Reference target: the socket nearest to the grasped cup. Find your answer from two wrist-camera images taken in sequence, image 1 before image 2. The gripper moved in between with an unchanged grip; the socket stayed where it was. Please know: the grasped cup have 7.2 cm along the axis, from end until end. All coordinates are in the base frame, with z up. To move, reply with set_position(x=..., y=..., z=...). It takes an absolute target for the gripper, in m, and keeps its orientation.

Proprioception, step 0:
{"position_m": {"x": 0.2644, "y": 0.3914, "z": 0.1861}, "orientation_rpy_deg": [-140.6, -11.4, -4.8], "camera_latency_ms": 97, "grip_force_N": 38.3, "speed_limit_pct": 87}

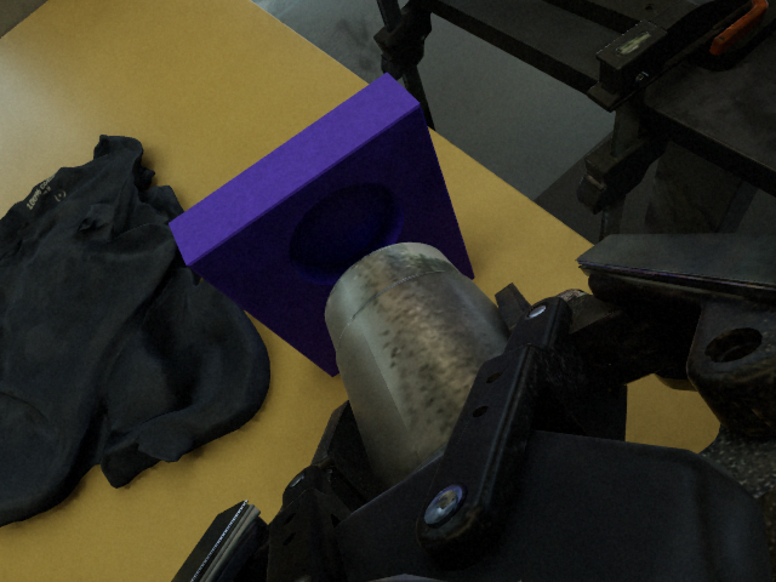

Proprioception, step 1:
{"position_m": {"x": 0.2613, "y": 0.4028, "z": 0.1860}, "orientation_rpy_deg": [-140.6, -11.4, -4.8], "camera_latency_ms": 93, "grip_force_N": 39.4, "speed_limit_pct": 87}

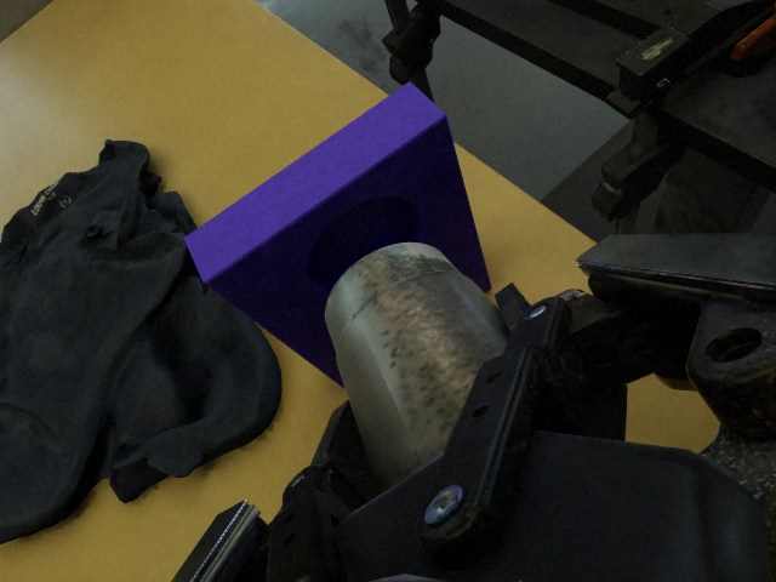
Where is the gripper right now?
{"x": 0.2613, "y": 0.4028, "z": 0.1860}
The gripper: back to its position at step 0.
set_position(x=0.2644, y=0.3914, z=0.1861)
